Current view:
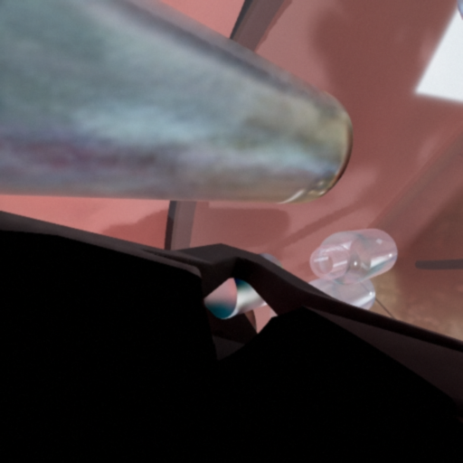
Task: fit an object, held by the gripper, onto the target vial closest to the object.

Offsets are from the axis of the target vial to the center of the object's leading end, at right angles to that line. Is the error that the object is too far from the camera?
Yes
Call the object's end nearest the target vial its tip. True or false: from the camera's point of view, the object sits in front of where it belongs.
False
